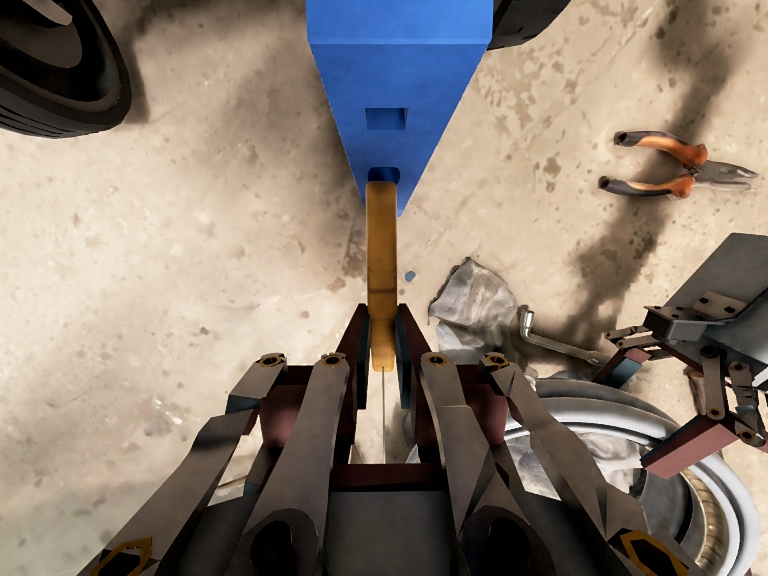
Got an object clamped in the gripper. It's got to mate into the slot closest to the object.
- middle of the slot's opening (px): (383, 179)
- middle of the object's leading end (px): (381, 185)
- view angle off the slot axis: 74°
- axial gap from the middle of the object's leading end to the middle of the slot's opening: 4.2 mm
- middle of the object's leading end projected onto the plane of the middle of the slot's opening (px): (380, 177)
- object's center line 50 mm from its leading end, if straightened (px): (382, 275)
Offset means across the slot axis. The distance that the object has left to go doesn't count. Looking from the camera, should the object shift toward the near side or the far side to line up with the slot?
Far side
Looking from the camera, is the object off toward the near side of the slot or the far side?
Near side
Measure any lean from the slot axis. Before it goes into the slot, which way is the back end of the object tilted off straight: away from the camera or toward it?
The back end is tilted 6° toward the camera.
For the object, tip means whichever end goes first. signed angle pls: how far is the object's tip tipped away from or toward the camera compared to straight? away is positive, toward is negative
+6°
